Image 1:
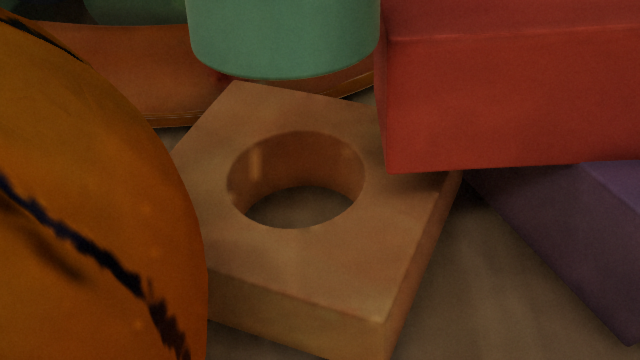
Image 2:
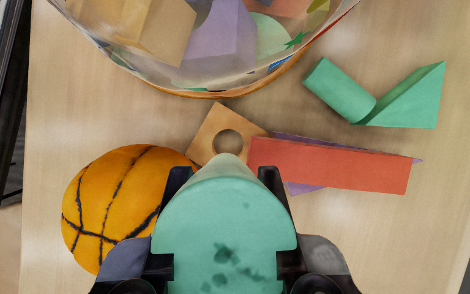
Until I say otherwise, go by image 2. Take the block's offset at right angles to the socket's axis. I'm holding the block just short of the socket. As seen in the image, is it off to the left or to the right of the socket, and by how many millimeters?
To the left, 0.8 mm
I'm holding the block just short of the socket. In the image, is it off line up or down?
down
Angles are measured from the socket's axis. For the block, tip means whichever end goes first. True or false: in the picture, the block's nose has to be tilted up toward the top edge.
True
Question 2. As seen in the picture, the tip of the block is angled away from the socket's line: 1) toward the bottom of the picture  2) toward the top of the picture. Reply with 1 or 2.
1
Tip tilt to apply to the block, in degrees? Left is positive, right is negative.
-2°
